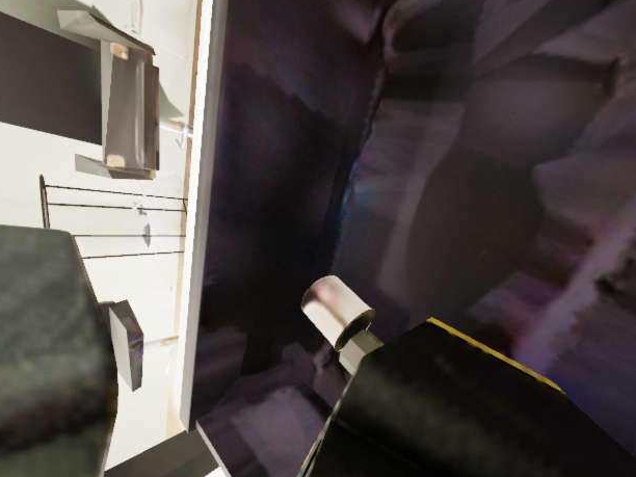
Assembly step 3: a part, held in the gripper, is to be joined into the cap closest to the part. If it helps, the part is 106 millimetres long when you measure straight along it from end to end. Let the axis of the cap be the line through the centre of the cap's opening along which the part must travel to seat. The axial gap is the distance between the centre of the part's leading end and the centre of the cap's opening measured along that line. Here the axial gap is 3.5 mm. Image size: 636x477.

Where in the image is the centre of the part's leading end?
(354,345)
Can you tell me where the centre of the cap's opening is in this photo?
(355,330)
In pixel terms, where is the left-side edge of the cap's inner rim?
(339,346)
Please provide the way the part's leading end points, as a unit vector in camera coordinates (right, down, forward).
[-0.68, -0.52, 0.51]
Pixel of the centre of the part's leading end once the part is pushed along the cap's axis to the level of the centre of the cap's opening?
(348,339)
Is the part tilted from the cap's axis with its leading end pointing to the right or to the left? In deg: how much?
Left, 2°
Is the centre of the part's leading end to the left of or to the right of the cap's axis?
Left
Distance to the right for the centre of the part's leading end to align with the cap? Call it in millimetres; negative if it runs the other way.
4.7
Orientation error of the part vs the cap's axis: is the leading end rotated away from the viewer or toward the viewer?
Away
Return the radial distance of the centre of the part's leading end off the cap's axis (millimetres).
5.0 mm
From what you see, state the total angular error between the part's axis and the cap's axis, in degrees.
5°
